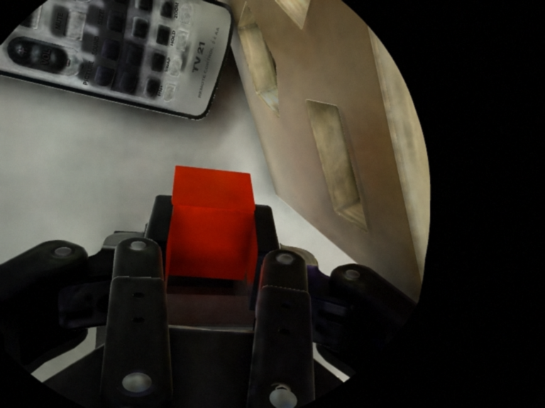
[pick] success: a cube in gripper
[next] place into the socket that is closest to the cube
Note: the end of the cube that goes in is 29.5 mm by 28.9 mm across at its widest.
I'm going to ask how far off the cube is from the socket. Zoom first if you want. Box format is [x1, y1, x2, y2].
[140, 150, 350, 360]
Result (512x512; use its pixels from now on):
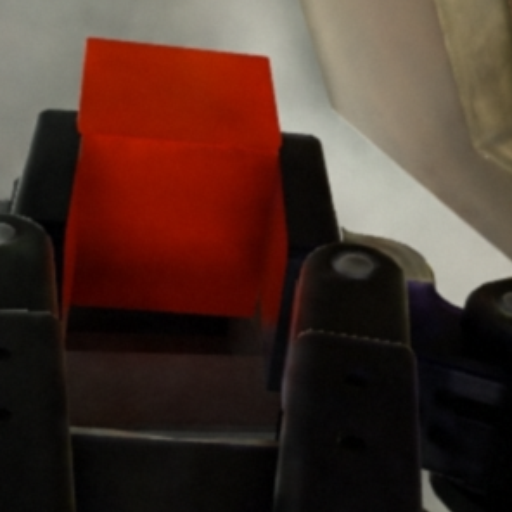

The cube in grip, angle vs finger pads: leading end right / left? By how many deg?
2 deg left

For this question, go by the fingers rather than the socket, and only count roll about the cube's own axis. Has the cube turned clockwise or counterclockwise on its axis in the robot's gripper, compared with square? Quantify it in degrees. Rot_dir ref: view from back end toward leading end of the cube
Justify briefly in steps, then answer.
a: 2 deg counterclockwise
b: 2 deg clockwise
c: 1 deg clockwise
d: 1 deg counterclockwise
Across its leading end, its midline runs from (66, 246) to (248, 261)
Square in the fingers, that would run from (66, 244) to (248, 262)
So it's rolled about 2° counterclockwise
Final answer: a

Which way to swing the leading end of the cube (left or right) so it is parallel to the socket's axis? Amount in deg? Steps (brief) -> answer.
Leading end at (158, 253)
20 mm back along its center line: (173, 147)
If it were straight, that would be at (171, 132)
The difference has a component of 3.7 px right
At about 6.57 px/mm, that's 3.7 / 6.57 = 0.6 mm
Its back end leans asin(0.6 / 20) = 2° that way, so its leading end points left
Final answer: 2 deg right

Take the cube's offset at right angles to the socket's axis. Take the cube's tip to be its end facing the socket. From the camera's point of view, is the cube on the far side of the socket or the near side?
The far side

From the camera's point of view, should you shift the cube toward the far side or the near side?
The near side

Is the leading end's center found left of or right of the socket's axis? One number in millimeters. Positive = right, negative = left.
-0.2

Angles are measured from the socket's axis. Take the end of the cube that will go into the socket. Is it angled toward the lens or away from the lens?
Away from the lens

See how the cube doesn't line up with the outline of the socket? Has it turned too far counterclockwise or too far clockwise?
clockwise

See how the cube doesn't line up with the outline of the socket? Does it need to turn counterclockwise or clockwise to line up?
counterclockwise

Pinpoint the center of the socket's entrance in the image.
(153, 312)

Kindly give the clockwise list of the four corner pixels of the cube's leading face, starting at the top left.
(72, 194), (243, 209), (254, 319), (60, 305)

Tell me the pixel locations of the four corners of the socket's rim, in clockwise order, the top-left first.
(52, 273), (233, 281), (266, 356), (58, 350)

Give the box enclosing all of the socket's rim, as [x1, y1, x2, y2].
[52, 273, 266, 356]

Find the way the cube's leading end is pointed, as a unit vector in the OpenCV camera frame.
[-0.18, 0.85, 0.49]

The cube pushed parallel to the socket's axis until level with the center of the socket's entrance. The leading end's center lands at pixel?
(153, 306)
